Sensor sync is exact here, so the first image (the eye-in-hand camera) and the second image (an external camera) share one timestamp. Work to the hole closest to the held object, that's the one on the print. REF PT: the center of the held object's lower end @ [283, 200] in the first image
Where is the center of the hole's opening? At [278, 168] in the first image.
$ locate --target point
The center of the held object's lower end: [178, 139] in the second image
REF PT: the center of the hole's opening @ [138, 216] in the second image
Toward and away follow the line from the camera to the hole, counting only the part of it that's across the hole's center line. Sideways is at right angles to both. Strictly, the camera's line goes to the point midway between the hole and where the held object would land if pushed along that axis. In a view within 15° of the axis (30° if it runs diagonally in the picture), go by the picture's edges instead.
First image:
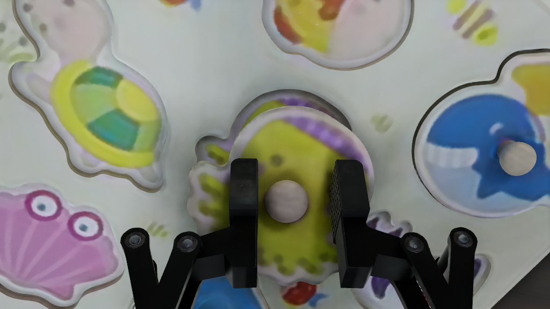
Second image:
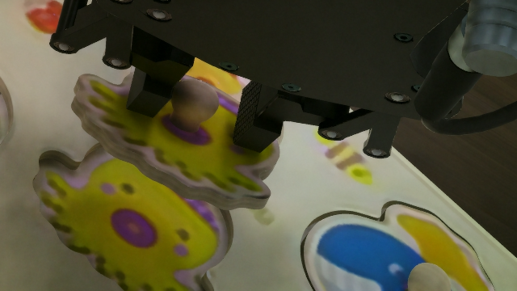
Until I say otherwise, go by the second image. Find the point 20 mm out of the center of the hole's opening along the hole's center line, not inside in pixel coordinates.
[169, 171]
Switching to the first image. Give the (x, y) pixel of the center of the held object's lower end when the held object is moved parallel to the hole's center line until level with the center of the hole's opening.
[274, 161]
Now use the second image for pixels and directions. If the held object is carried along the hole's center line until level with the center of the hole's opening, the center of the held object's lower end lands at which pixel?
[134, 206]
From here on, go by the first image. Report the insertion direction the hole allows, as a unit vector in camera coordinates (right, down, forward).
[-0.10, -0.42, 0.90]
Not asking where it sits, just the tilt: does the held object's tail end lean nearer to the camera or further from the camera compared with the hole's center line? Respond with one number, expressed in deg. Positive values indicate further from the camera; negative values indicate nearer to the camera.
-14
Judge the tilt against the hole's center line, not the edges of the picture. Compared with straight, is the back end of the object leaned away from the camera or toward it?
Toward the camera
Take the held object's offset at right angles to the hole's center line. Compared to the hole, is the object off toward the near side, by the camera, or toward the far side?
Toward the near side, 3 mm.
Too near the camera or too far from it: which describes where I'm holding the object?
Too near the camera.
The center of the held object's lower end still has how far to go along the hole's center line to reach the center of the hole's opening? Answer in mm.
29 mm
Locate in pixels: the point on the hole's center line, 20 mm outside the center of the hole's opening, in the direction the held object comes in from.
[284, 194]
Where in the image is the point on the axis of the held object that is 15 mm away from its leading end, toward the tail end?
[286, 214]
